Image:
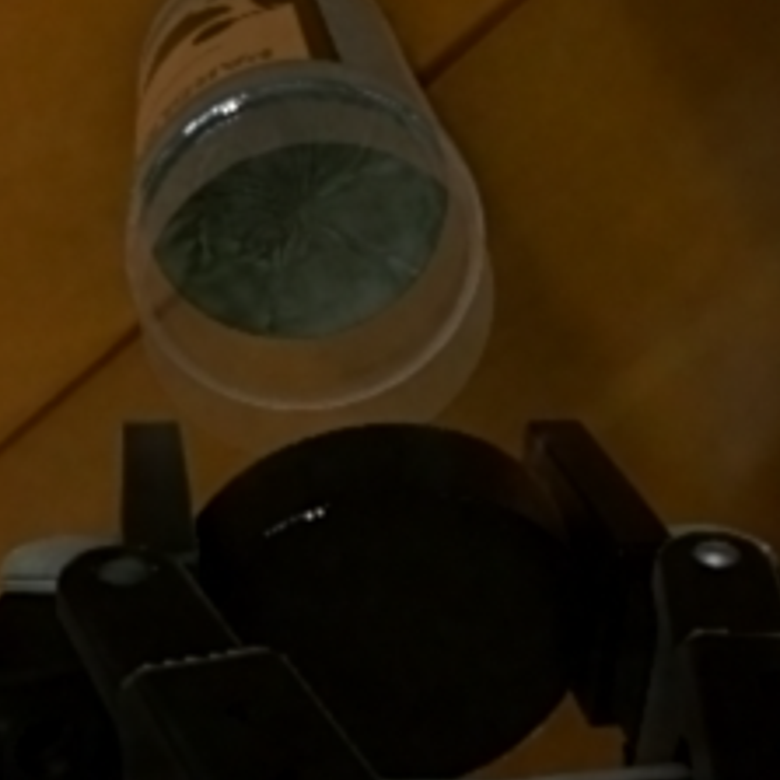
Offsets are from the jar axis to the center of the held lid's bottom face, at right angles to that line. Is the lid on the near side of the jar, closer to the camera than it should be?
No
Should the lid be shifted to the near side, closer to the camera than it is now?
Yes
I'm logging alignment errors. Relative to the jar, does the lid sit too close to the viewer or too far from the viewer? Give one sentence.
It sits too far from the viewer.
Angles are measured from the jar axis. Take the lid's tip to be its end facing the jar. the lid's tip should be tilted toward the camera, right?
no
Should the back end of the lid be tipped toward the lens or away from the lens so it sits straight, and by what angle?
Toward the lens, 3°
